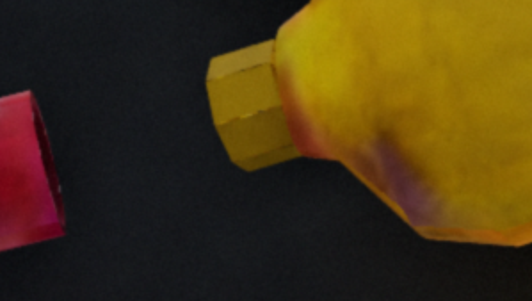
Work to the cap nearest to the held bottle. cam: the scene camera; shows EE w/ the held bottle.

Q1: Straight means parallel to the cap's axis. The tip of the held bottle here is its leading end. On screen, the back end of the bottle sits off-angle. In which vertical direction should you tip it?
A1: Down
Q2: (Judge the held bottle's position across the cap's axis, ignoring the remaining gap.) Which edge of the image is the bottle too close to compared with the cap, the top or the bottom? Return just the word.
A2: top
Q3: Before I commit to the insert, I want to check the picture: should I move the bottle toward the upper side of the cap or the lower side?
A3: Move it toward the lower side in the picture.
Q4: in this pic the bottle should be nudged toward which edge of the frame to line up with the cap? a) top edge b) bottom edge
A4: b
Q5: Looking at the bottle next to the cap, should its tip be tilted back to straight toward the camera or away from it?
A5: Its tip should be tilted back toward the camera.
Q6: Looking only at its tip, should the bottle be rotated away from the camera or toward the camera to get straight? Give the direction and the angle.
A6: Toward the camera, 15.2°
